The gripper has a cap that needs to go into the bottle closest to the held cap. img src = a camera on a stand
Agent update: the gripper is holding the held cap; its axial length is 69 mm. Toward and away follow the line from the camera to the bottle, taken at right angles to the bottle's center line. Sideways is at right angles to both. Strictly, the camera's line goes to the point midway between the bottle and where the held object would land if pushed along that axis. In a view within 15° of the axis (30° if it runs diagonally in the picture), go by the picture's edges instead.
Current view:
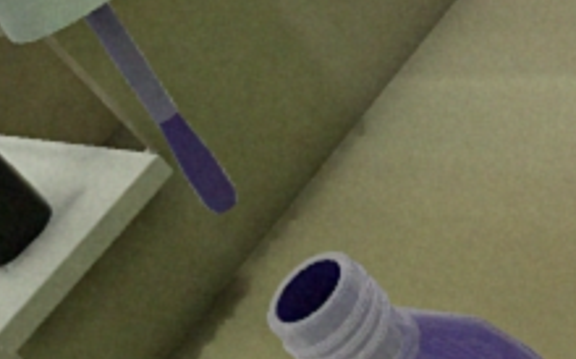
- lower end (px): x=226, y=205
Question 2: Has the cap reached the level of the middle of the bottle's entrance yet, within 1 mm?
no
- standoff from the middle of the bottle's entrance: 1.4 cm
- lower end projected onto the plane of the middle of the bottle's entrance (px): x=300, y=285
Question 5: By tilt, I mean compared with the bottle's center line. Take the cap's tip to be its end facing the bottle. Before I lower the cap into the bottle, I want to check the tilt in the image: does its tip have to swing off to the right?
Yes
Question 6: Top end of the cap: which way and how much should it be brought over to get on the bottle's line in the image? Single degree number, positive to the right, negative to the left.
-9°
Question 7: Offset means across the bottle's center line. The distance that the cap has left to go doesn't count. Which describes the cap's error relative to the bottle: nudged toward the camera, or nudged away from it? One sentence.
It's nudged away from the camera.
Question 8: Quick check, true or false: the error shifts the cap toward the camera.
False
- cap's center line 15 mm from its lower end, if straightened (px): x=135, y=110
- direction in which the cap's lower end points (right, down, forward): [0.48, 0.79, 0.38]
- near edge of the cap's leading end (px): x=231, y=211
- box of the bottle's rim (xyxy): [276, 259, 339, 321]
